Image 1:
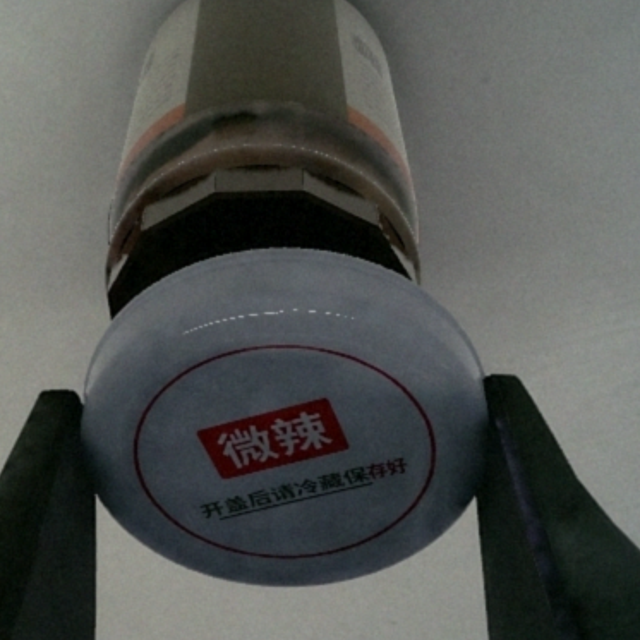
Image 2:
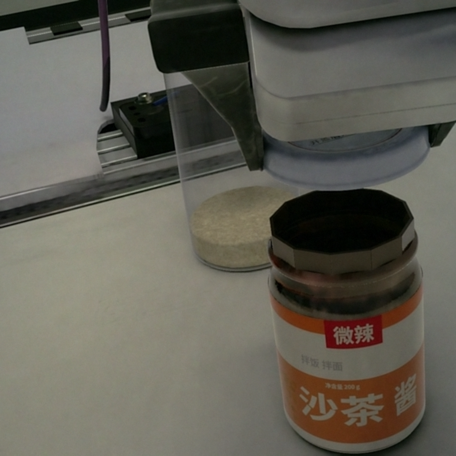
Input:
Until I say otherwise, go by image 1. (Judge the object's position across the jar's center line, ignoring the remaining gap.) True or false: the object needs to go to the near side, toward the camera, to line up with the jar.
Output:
False
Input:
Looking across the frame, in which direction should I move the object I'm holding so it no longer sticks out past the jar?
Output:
To the left.
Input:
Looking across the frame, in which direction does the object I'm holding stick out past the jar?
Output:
To the right.
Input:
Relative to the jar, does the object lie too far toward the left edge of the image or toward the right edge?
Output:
It lies too far toward the right edge.
